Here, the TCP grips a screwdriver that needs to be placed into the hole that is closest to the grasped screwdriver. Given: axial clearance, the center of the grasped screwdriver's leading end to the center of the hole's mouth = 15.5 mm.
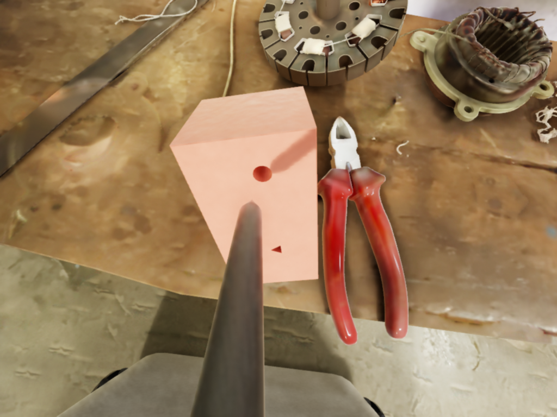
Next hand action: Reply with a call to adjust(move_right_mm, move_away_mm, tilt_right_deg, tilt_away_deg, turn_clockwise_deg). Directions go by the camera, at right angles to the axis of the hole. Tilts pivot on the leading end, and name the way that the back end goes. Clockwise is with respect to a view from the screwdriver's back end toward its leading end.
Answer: adjust(2.7, 0.8, -1, 22, 0)
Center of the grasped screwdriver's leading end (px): (252, 199)
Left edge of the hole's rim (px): (252, 173)
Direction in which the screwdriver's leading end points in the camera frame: [-0.08, -0.35, 0.93]
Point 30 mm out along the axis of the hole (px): (258, 238)
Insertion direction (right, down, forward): [-0.01, -0.67, 0.74]
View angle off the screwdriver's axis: 18°
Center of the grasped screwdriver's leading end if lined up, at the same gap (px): (260, 202)
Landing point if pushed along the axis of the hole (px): (255, 171)
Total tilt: 22°
